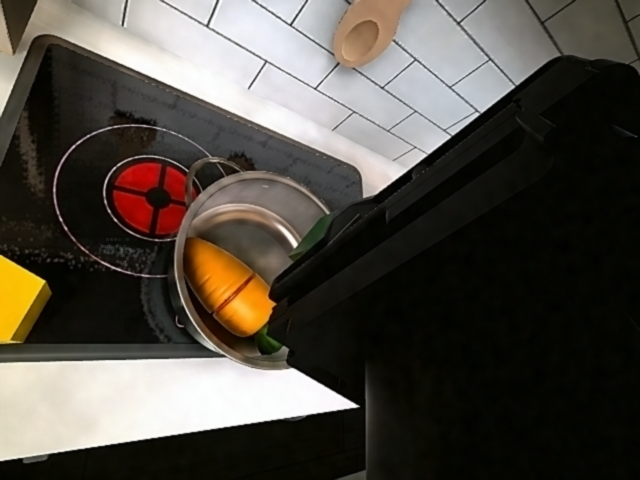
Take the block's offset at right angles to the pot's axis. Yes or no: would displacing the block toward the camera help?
Yes
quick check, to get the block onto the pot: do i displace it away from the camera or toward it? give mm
toward the camera, 23.2 mm
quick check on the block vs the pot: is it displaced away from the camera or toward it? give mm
away from the camera, 23.2 mm
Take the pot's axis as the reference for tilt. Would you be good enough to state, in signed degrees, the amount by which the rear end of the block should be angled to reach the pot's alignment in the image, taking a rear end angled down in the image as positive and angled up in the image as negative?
-3°
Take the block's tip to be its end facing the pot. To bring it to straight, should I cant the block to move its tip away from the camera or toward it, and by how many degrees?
Tip toward the camera, 5°
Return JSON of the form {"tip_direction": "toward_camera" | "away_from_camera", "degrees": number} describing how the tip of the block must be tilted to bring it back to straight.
{"tip_direction": "toward_camera", "degrees": 5}
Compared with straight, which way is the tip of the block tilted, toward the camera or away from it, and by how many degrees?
Away from the camera, 5°
